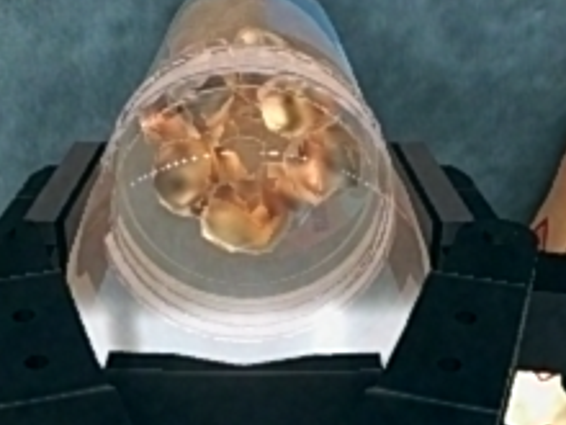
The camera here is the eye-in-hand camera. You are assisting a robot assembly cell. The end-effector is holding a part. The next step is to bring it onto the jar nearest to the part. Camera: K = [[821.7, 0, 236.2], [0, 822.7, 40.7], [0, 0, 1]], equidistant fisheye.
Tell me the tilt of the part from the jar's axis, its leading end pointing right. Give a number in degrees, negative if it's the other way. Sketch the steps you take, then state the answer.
Leading end at (248, 253)
10 mm back along its center line: (248, 290)
If it were straight, that would be at (248, 284)
The difference has a component of 1.0 px right
At about 6.62 px/mm, that's 1.0 / 6.62 = 0.2 mm
Its rear end leans asin(0.2 / 10) = 1° that way, so its leading end points left
=> -1
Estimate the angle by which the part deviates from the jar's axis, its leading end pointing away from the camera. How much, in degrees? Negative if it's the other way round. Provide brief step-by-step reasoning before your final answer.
Leading end at (248, 253)
10 mm back along its center line: (248, 290)
If it were straight, that would be at (248, 284)
The difference has a component of 6.2 px away from the camera
At about 5.61 px/mm, that's 6.2 / 5.61 = 1.1 mm
Its rear end leans asin(1.1 / 10) = 6° that way, so its leading end points toward the camera
=> -6
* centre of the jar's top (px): (246, 215)
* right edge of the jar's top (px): (400, 217)
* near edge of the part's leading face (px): (253, 99)
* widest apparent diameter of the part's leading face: 334 px
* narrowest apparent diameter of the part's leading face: 273 px
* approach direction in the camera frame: [0.02, -0.24, 0.97]
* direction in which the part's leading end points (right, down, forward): [0.01, -0.34, 0.94]
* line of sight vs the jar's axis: 26°
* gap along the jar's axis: 13.3 mm
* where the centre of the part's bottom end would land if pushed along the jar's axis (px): (249, 217)
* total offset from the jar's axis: 0.7 mm
